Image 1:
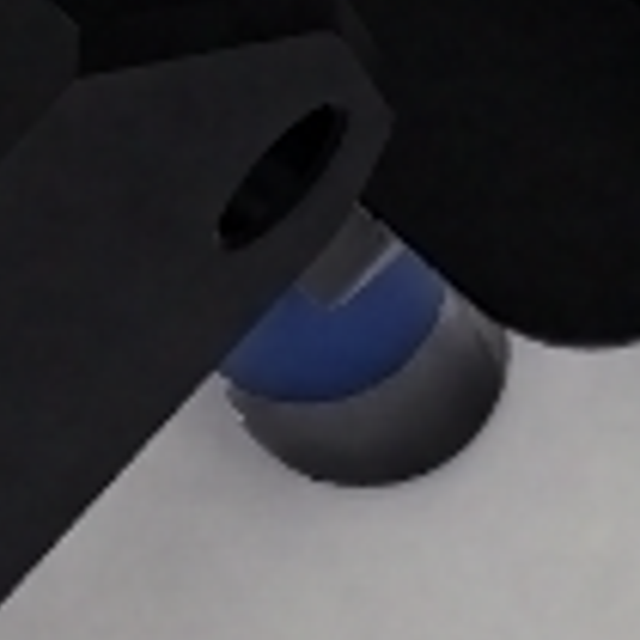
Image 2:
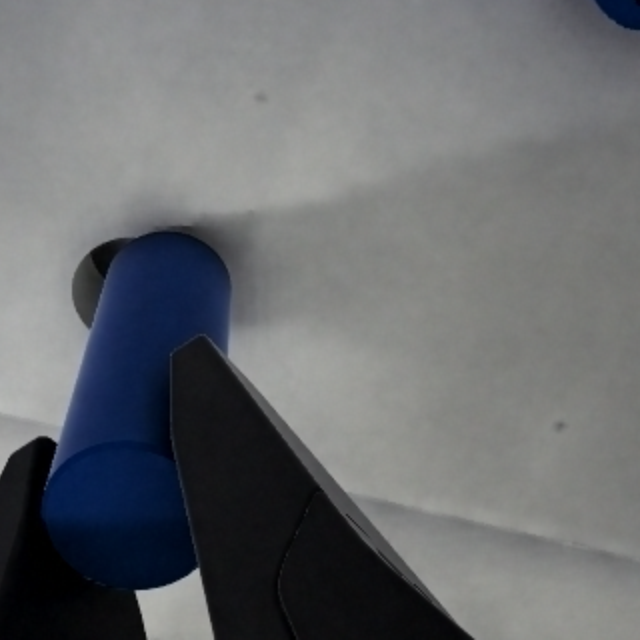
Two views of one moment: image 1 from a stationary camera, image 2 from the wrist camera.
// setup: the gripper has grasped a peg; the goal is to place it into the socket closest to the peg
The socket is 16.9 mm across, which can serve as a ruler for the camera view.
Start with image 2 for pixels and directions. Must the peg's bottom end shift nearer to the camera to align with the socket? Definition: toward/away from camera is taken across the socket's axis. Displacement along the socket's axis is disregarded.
No
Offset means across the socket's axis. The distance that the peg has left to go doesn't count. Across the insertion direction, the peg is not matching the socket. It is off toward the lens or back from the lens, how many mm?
Toward the lens, 3.2 mm.
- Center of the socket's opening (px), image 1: (363, 345)
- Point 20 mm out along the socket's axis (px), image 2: (114, 381)
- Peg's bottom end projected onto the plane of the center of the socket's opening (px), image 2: (169, 281)
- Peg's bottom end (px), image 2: (168, 287)
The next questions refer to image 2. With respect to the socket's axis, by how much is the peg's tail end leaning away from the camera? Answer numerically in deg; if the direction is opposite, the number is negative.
-5
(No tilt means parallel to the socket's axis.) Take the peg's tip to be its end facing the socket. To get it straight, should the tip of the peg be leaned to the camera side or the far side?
Lean it 5° to the camera side.
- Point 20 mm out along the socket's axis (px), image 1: (361, 251)
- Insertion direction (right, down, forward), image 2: [0.08, -0.44, 0.90]
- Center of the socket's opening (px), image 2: (135, 295)
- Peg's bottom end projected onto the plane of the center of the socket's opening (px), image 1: (310, 279)
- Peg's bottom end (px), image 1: (309, 271)
